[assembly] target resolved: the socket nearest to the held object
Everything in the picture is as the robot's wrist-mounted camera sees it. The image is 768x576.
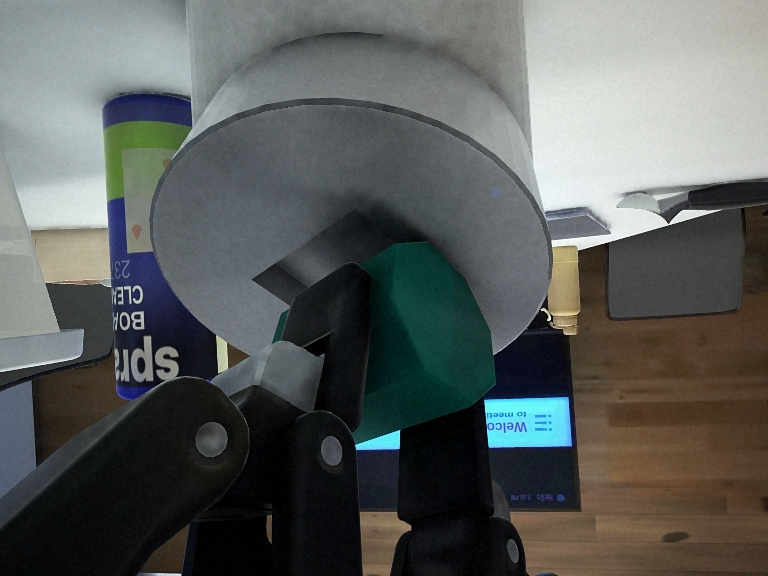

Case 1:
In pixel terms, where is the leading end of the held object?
(388, 292)

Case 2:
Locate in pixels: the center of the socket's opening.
(350, 286)

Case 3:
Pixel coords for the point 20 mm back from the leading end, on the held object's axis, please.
(381, 350)

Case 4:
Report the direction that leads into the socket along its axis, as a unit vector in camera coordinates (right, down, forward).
[0.07, -0.74, 0.67]

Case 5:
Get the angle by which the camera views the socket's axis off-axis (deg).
49

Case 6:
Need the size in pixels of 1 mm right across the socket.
3.5

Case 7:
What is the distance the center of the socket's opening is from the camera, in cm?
13.3 cm

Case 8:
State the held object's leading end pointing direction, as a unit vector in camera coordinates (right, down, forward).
[0.09, -0.72, 0.69]

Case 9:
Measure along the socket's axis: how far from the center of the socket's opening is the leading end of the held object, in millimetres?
2.5 mm

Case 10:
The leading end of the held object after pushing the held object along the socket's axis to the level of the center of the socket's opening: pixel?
(388, 285)

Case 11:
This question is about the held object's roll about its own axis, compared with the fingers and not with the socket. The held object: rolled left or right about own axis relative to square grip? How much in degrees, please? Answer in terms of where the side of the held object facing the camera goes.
1° left

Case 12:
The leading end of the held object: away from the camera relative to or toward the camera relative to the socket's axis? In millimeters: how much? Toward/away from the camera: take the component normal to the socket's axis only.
2.7 mm toward

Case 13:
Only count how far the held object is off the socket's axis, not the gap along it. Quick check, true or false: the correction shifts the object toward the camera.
False

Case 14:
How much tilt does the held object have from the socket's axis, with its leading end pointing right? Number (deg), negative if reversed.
1

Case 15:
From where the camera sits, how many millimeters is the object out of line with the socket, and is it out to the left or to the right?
10.8 mm, to the right

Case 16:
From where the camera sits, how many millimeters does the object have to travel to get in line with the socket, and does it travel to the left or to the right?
10.8 mm, to the left

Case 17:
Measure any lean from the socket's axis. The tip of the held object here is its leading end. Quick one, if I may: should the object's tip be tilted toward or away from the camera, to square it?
Toward

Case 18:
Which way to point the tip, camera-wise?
Toward the camera.

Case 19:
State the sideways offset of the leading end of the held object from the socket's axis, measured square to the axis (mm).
11.1
